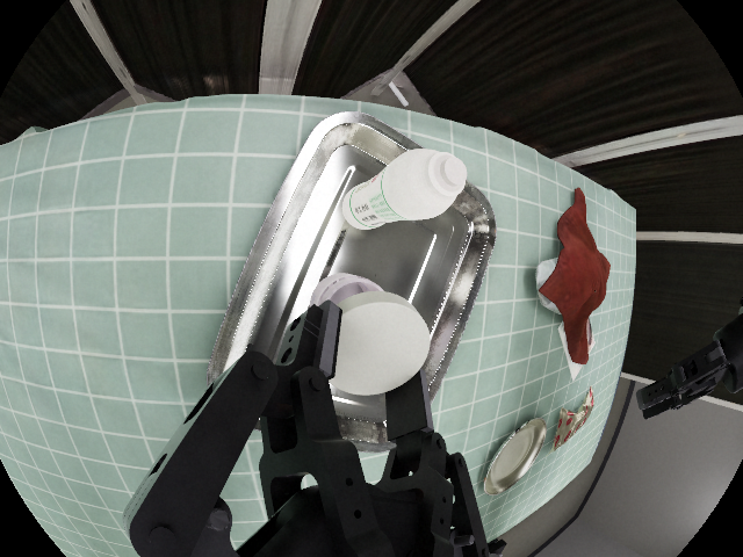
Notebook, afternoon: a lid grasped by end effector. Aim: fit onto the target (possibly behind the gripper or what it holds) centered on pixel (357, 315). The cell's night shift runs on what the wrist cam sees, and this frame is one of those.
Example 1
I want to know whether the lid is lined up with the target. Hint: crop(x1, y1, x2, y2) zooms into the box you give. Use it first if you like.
crop(250, 240, 430, 420)
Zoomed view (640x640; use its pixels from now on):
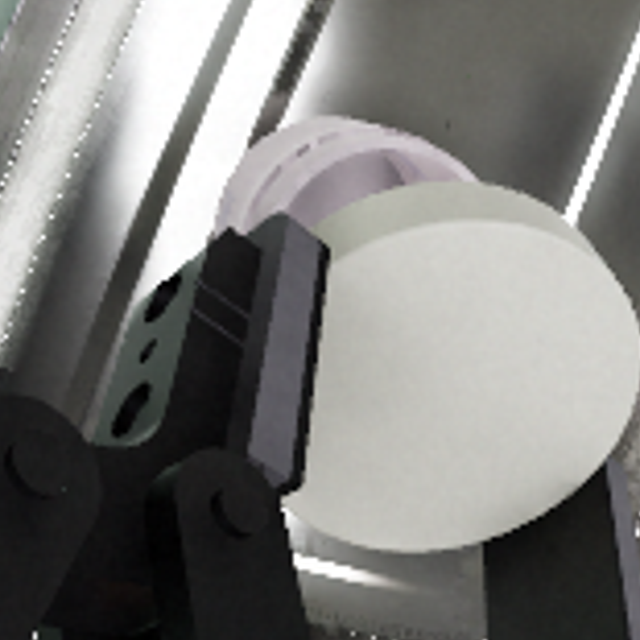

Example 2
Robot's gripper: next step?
Swing the lid's back end 8° right and 17° up in the image, pivoting on its leading end. Shift the lid 6.9 mm right and 3.7 mm up in the image. Then push it straight on.
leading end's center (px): [431, 356]
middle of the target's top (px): [385, 268]
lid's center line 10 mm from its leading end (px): [447, 399]
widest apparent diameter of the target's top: 260 px
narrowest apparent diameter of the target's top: 240 px
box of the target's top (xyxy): [256, 137, 504, 392]
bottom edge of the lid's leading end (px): [419, 499]
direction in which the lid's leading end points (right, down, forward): [-0.21, -0.37, 0.90]
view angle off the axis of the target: 23°
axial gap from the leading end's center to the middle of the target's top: 38.8 mm
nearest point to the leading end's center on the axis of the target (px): [477, 325]
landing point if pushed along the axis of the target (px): [347, 292]
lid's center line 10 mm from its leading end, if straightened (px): [460, 378]
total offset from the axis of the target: 7.9 mm
